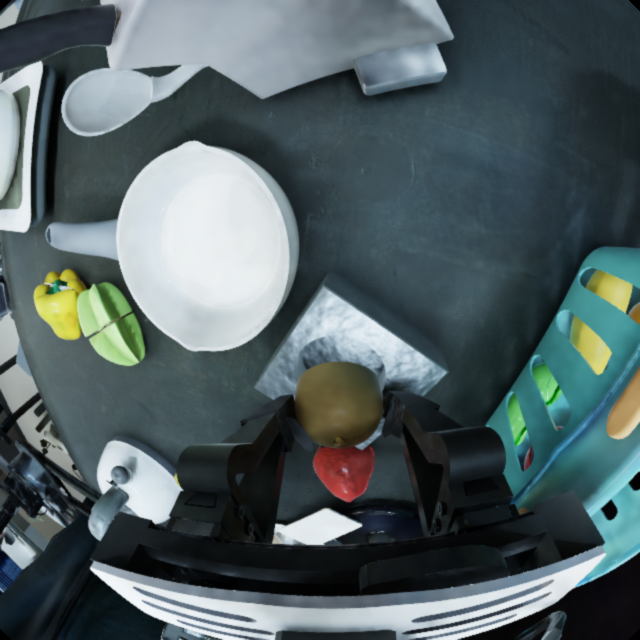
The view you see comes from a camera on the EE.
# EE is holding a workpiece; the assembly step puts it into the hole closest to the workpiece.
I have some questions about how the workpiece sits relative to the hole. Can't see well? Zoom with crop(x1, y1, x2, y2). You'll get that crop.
crop(240, 290, 410, 460)
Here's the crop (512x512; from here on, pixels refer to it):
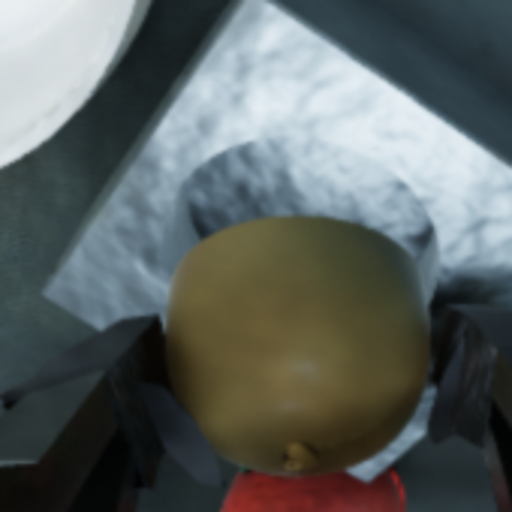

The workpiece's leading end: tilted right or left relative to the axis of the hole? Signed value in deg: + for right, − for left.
-11
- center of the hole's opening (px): (297, 261)

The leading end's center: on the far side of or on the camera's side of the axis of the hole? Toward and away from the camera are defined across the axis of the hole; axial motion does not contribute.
far side

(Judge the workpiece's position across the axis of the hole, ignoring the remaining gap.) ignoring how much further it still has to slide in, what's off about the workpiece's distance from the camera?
it's too far
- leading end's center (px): (295, 297)
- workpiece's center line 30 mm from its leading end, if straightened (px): (272, 411)
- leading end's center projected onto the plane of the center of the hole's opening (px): (299, 274)
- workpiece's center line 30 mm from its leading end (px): (300, 443)
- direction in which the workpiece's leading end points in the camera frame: [0.00, -0.64, 0.77]

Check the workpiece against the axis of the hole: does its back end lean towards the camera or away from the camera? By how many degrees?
away, 15°

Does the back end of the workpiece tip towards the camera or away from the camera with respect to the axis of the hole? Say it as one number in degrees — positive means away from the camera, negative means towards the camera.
15
